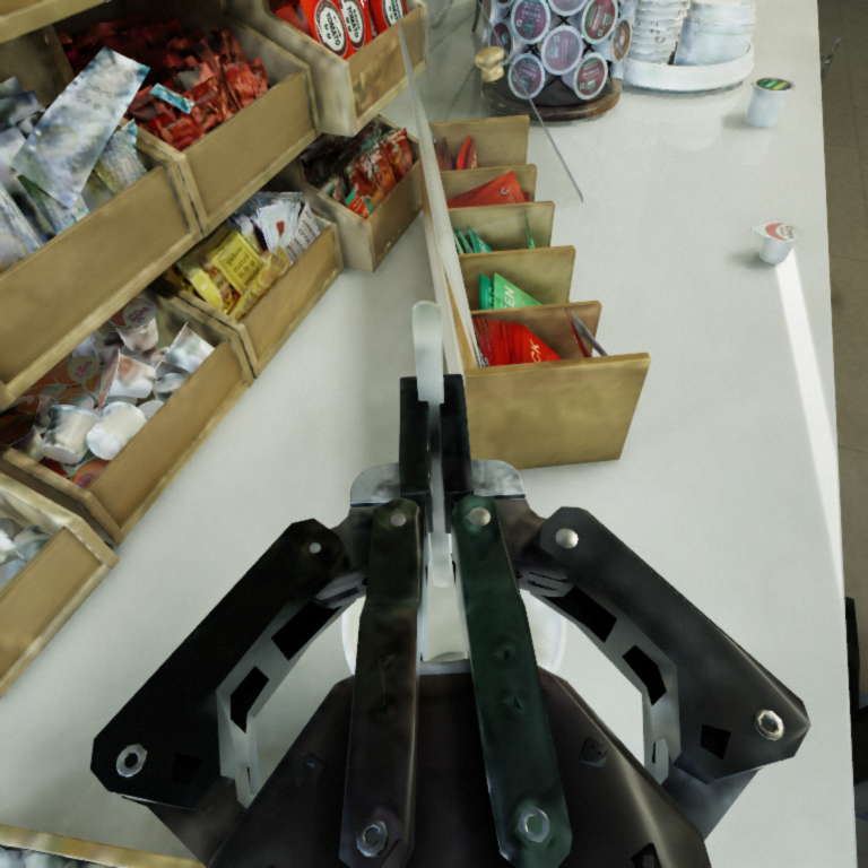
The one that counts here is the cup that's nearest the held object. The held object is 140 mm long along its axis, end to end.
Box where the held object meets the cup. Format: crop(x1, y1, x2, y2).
crop(230, 350, 710, 830)
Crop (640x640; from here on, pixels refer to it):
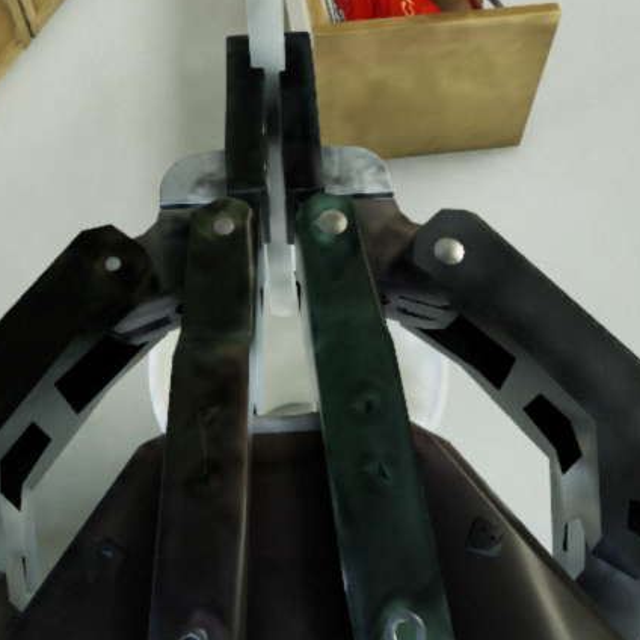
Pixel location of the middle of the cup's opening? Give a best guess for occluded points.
(297, 351)
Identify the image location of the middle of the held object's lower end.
(282, 314)
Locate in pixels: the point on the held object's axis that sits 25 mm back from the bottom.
(280, 274)
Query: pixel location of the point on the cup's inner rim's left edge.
(157, 357)
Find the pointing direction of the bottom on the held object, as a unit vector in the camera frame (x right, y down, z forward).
[0.04, 0.63, 0.77]
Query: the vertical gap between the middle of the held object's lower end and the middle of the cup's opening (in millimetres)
2.7
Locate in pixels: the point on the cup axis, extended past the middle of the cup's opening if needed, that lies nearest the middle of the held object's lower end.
(297, 347)
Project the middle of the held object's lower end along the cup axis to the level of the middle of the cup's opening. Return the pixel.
(282, 318)
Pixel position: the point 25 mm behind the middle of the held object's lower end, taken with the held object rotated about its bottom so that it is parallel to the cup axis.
(280, 272)
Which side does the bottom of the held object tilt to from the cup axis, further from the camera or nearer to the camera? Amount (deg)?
1.4 degrees further
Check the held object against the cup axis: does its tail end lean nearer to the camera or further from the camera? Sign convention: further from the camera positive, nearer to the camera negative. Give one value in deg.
-1.4
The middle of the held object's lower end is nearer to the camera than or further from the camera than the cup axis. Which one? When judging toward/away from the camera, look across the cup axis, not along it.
further
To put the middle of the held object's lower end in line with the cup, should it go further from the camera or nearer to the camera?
nearer
